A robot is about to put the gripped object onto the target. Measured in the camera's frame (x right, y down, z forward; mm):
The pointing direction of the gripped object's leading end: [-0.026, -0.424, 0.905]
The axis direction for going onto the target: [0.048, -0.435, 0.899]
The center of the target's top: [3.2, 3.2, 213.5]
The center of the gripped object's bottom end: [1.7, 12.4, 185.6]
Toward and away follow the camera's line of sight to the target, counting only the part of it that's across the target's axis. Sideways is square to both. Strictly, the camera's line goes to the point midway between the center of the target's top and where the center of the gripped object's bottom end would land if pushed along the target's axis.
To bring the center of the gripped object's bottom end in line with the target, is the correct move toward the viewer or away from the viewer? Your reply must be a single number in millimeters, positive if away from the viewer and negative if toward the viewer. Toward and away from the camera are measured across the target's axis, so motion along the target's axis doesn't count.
4
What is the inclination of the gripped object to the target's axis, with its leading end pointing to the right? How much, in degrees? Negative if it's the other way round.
-4
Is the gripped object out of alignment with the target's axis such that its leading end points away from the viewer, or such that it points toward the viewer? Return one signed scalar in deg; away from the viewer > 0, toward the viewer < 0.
1
